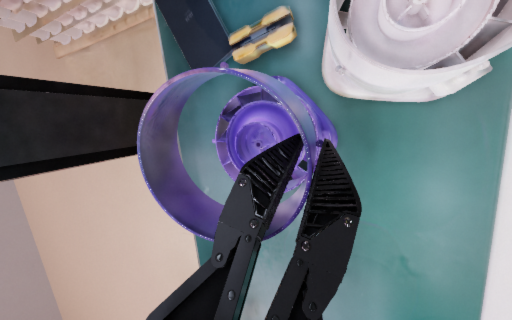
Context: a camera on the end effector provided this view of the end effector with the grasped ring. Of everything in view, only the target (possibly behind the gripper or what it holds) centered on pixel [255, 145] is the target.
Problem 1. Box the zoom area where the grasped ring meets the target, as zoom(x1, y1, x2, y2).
zoom(120, 0, 350, 230)
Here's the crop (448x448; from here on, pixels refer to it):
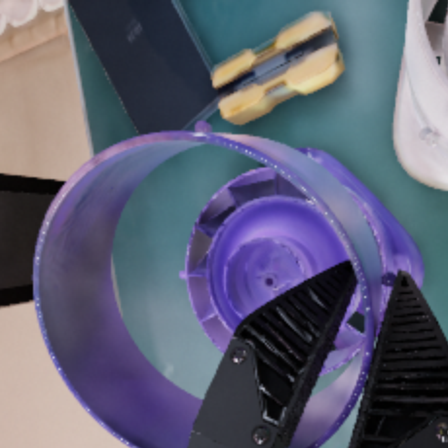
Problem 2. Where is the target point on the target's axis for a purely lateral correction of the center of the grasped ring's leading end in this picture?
(228, 296)
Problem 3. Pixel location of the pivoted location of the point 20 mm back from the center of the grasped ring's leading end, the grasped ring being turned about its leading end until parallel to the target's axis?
(210, 298)
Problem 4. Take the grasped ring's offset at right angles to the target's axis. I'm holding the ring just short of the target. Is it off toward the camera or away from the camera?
It's off toward the camera.
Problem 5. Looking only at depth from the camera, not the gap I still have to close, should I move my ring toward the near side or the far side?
Toward the far side.
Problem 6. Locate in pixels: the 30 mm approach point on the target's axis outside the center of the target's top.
(238, 293)
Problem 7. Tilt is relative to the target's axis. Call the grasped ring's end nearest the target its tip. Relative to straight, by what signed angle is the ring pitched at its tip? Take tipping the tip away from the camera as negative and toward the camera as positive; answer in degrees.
-7°
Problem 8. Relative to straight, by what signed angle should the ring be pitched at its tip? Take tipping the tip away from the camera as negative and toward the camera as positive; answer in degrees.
+7°
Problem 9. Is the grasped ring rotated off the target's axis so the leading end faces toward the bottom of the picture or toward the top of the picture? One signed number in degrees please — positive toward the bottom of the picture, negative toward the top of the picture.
-8
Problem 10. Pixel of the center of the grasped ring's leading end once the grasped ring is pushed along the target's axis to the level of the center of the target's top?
(267, 278)
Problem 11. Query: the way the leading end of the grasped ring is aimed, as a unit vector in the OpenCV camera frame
[0.23, -0.31, 0.92]
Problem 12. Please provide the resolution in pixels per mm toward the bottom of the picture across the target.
1.8
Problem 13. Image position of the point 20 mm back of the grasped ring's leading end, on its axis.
(218, 303)
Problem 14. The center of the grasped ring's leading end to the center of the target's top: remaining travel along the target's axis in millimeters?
Can't tell exactly at this size: probably 25 to 46 mm. A closer look would settle it.
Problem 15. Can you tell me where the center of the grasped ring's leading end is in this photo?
(233, 290)
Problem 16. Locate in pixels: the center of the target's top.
(263, 284)
